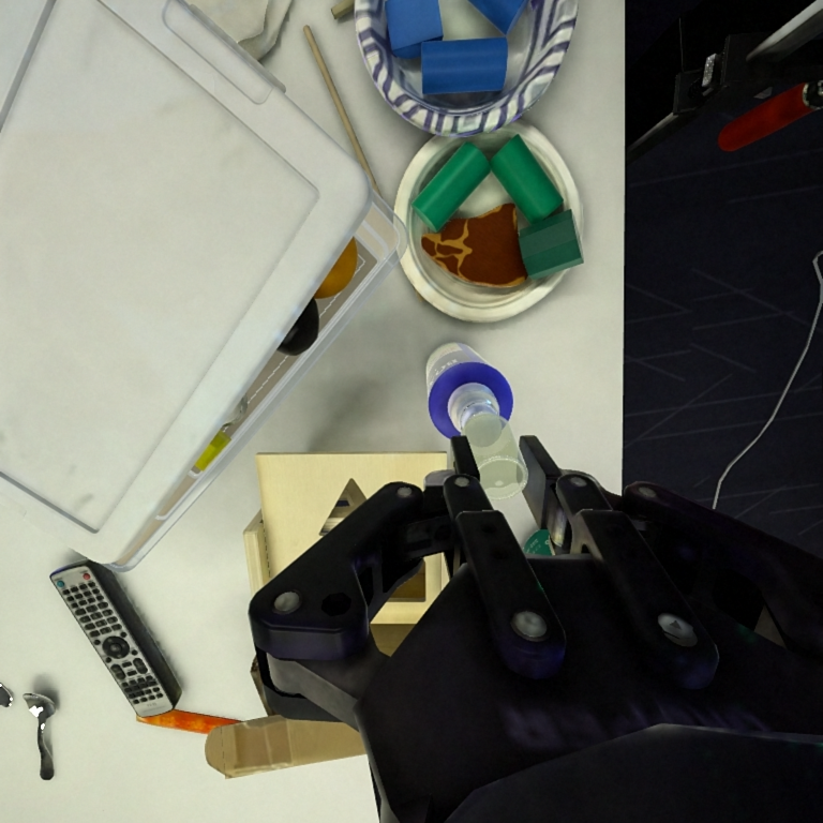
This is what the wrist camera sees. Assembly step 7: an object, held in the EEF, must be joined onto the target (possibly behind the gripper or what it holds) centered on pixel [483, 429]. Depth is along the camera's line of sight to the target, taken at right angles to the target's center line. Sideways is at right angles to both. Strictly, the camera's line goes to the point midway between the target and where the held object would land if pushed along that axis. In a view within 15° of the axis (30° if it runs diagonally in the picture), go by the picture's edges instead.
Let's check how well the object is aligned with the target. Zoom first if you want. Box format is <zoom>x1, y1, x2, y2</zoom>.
<zoom>410, 380, 520, 490</zoom>
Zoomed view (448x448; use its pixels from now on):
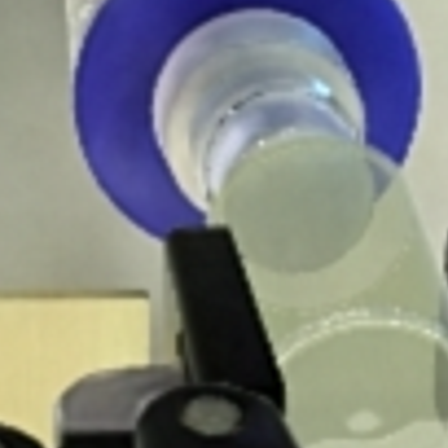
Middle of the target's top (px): (298,202)
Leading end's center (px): (310,227)
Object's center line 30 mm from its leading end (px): (361,394)
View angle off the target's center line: 20°
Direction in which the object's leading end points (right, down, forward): [0.00, -0.48, 0.88]
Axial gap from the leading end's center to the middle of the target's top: 3.2 mm
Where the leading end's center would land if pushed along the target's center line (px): (306,218)
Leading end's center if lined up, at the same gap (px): (303,210)

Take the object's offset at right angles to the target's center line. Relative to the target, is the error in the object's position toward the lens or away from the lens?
Away from the lens

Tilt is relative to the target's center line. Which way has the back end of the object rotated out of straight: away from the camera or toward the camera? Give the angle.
Away from the camera, 12°

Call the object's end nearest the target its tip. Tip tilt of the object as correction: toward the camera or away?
As correction, the tip should be tilted 12° away from the camera.
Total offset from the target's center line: 2.2 mm
